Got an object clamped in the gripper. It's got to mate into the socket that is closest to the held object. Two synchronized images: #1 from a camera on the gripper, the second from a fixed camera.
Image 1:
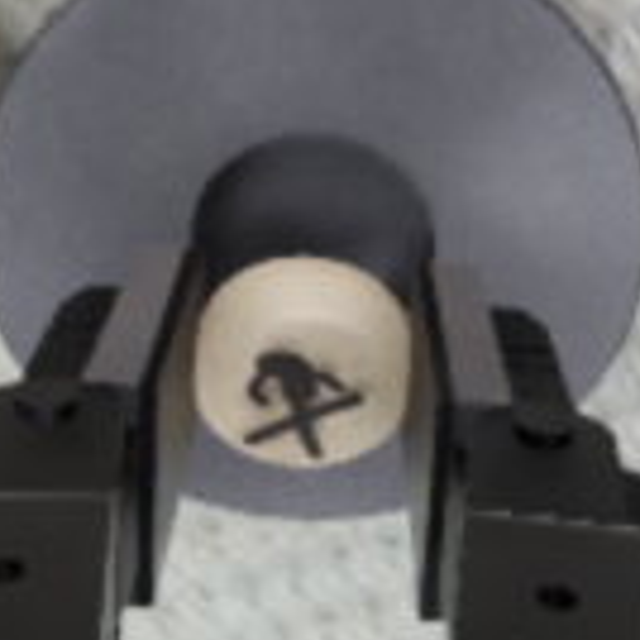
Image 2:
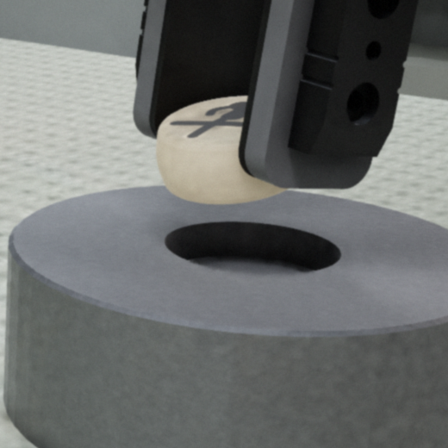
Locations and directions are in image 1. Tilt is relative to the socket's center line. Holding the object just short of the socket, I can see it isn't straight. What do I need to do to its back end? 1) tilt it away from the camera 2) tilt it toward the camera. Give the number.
2
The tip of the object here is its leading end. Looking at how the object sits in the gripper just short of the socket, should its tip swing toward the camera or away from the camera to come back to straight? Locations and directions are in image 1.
Its tip should swing 12° away from the camera.
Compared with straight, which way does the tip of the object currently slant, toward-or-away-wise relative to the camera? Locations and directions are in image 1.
Toward the camera
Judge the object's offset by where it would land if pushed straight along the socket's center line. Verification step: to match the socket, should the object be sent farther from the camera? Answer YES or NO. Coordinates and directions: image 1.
NO
